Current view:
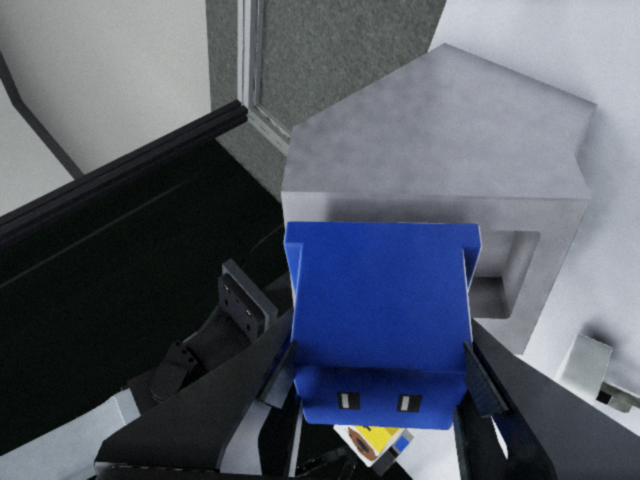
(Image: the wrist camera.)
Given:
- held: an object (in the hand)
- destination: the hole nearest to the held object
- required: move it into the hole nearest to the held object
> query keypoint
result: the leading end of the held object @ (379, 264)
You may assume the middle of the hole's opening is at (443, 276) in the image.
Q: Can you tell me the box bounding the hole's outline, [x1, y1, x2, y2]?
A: [363, 226, 542, 319]
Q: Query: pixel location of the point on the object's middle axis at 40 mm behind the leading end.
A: (378, 387)
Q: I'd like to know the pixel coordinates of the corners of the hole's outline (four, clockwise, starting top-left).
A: (367, 226), (542, 231), (509, 319), (363, 313)
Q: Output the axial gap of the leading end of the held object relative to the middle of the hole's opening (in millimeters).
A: 13.4 mm
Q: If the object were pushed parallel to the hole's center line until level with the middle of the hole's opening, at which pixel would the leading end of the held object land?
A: (379, 234)
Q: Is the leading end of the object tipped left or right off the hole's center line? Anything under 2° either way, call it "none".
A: none
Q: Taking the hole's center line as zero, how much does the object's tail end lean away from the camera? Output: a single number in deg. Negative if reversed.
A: 8
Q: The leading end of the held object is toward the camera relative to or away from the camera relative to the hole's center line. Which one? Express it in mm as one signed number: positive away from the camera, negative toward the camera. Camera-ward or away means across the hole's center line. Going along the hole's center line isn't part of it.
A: -23.6
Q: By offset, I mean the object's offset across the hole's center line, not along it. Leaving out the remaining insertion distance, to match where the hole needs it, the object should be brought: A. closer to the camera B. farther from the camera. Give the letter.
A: B
